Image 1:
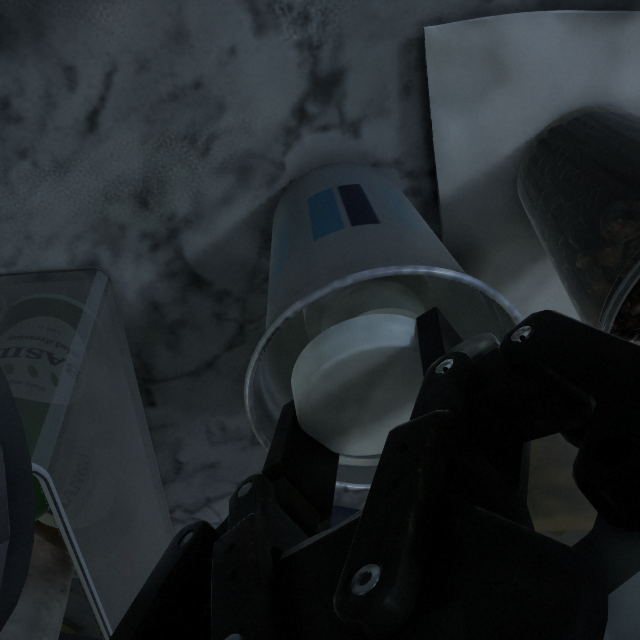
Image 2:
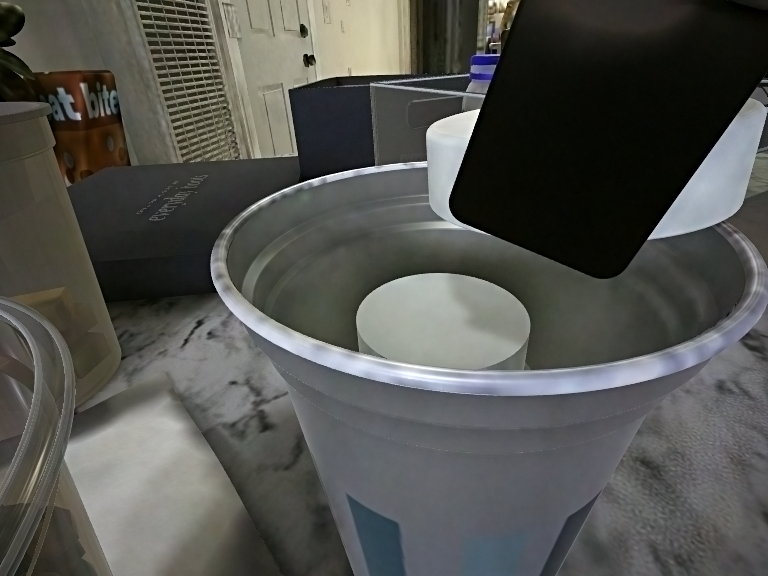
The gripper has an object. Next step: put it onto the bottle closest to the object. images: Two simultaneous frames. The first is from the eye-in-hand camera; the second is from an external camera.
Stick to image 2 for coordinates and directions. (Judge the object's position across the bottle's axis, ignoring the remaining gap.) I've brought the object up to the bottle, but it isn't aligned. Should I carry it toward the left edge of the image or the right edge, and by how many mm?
The left edge, 21.8 mm
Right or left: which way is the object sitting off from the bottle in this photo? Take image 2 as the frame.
right
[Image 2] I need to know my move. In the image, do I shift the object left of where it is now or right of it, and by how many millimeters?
Left of it, 21.8 mm
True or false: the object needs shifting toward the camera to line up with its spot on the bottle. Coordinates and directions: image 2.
False
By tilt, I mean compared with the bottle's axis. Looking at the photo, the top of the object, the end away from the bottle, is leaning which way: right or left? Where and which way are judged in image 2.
left
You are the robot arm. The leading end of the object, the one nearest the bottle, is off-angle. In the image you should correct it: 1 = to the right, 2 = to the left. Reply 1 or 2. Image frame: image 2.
2
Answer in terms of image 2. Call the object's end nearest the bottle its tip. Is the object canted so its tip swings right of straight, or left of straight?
Right
